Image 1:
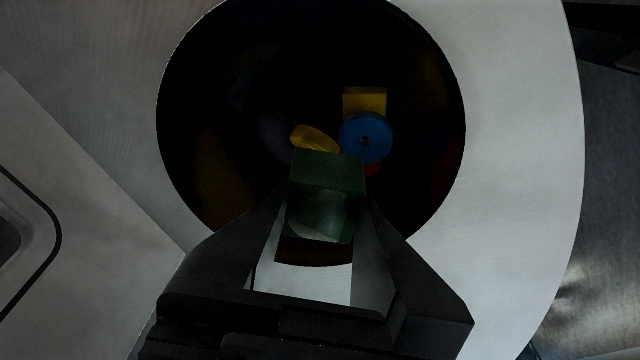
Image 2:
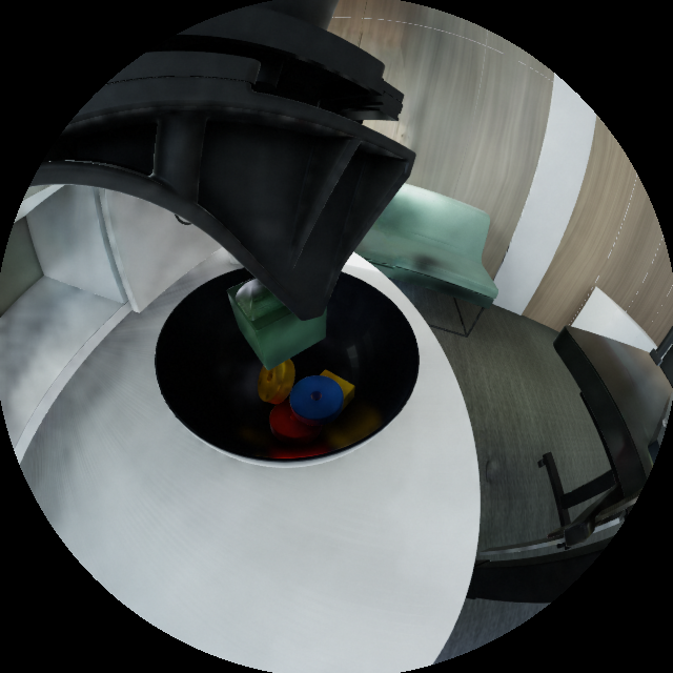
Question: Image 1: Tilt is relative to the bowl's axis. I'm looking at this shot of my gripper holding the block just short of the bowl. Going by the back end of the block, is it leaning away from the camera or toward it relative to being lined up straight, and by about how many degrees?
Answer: Away from the camera, 7°
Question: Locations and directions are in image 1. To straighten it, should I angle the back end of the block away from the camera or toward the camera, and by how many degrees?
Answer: Toward the camera, 7 degrees
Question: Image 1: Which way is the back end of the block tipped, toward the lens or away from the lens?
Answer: Away from the lens
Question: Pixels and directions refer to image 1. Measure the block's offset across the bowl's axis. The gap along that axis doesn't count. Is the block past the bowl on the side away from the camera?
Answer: Yes
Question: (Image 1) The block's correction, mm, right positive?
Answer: -9.6 mm
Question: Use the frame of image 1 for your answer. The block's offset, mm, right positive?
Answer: 9.6 mm
